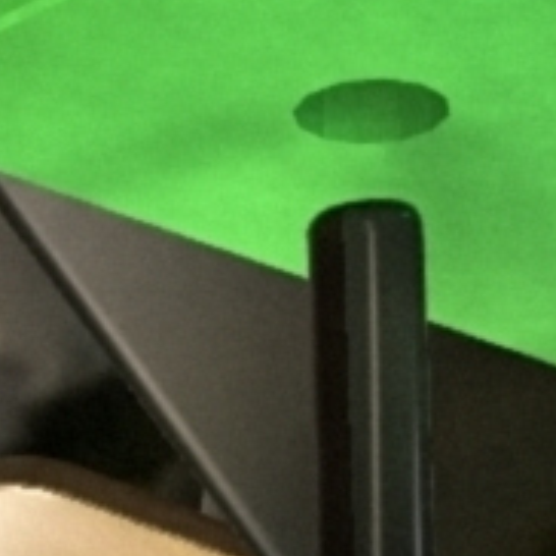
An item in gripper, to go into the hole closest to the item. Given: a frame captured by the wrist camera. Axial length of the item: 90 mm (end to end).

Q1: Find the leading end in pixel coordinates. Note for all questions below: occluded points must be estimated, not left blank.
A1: (365, 204)

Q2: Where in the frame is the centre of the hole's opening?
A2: (371, 113)

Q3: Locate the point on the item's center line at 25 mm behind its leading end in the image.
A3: (376, 506)

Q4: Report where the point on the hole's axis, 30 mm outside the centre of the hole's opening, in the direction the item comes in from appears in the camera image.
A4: (384, 457)

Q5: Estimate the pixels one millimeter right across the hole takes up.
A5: 11.7

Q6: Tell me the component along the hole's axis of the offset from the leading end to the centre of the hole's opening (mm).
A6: 9.2 mm

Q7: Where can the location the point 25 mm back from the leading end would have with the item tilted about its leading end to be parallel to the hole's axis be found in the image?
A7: (376, 503)

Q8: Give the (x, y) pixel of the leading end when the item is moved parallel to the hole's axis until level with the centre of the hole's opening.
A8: (361, 99)

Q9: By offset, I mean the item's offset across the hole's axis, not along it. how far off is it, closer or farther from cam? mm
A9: closer, 2.9 mm

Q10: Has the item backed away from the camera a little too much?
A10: No

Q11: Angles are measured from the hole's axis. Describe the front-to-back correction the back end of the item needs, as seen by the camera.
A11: Leaning toward the camera

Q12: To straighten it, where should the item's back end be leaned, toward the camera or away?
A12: It should be leaned toward the camera.

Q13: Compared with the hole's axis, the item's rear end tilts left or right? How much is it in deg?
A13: 0°

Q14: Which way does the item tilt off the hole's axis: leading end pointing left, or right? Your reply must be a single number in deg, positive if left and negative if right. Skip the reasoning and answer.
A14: 0
